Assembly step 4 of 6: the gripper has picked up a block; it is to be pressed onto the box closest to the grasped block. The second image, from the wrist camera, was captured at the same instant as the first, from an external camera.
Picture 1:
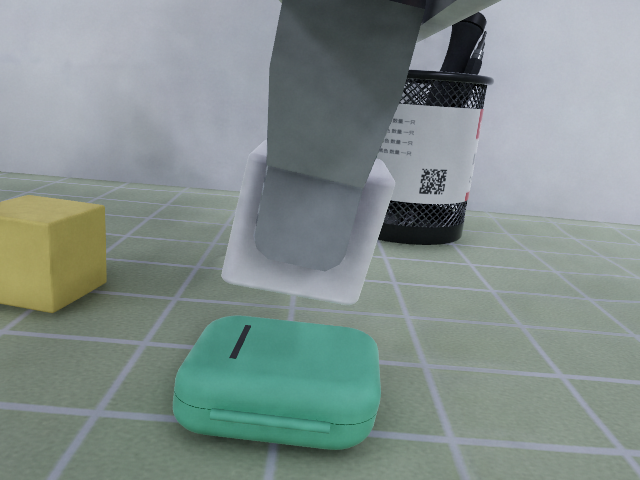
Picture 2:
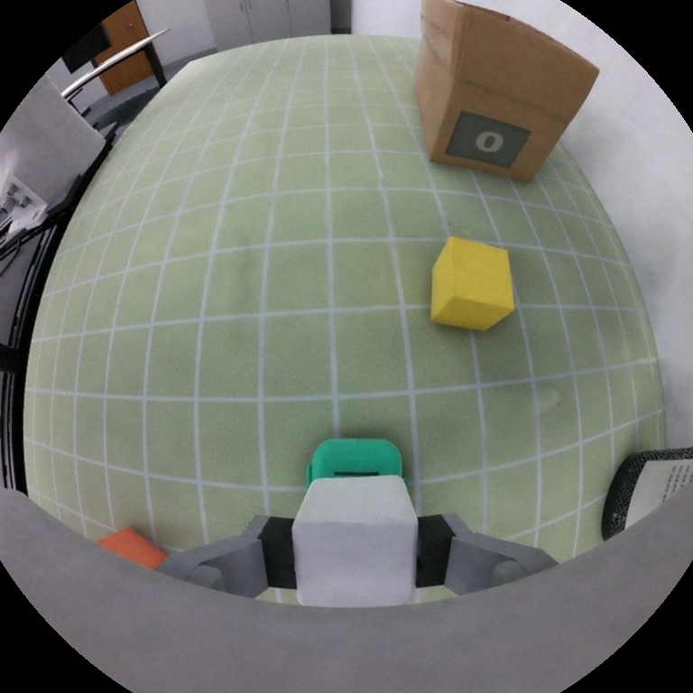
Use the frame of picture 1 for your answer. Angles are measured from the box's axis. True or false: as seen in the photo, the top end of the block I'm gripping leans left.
False

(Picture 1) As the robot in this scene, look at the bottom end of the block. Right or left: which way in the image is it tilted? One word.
left

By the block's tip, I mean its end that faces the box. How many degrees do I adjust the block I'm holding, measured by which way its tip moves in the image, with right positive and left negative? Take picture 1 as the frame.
5°

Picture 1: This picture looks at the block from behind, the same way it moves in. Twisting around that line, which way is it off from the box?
Counterclockwise.

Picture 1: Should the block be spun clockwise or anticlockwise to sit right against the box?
clockwise
